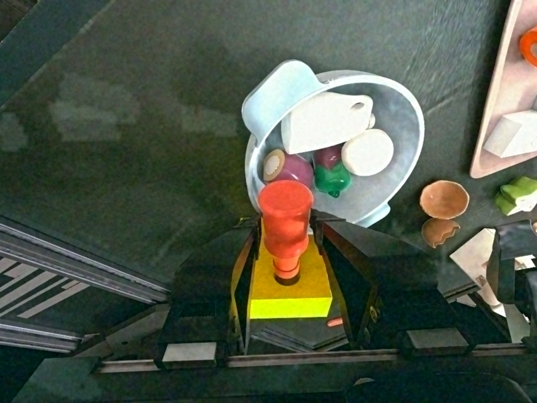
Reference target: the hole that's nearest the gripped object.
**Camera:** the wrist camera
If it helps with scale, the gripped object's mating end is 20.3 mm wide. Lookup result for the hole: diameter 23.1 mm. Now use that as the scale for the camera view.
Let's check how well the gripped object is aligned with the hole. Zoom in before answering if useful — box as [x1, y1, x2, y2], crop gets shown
[260, 180, 380, 300]
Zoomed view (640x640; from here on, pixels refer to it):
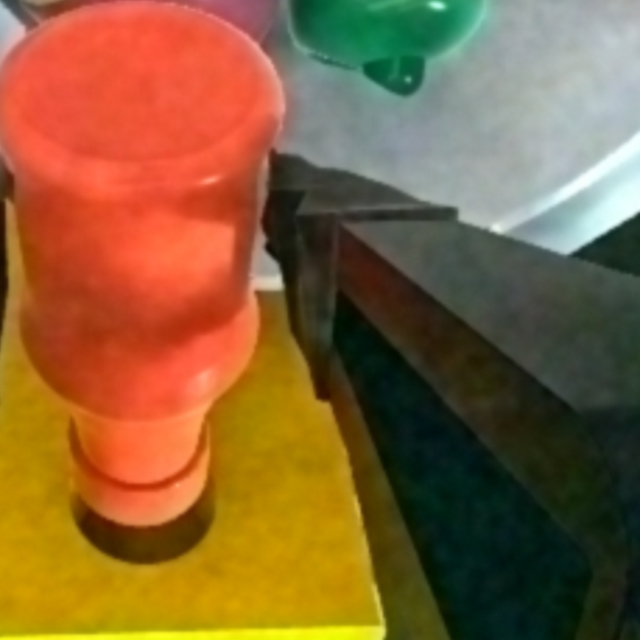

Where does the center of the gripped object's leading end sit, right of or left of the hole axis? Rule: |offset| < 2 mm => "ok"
ok

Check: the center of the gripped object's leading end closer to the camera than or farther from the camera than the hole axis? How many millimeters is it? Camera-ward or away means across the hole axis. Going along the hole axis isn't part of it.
Closer, 1.9 mm

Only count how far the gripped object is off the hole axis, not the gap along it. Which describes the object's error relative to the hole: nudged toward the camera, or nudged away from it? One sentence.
It's nudged toward the camera.

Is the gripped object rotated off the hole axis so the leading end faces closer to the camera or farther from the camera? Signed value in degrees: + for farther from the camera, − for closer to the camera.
-1

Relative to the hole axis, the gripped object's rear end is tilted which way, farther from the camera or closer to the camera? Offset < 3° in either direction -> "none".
none

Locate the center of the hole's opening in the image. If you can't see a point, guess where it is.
(142, 494)

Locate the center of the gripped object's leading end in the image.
(138, 467)

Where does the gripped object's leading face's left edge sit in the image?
(70, 466)

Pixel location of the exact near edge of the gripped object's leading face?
(138, 530)

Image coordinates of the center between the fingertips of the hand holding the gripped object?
(128, 183)

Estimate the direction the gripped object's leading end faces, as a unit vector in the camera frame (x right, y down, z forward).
[0.06, 0.75, 0.66]

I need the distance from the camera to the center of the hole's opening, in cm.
19.4 cm

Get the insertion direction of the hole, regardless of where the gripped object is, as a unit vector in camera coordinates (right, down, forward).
[0.06, 0.74, 0.67]

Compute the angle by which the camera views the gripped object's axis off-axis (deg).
32°

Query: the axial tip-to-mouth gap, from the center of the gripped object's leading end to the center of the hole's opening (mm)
10.8 mm

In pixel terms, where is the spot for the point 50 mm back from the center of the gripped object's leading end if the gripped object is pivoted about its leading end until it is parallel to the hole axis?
(137, 244)

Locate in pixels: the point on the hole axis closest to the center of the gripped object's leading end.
(142, 456)

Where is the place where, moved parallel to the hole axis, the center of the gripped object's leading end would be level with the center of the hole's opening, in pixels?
(138, 505)

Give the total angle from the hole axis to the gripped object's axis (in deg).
1°
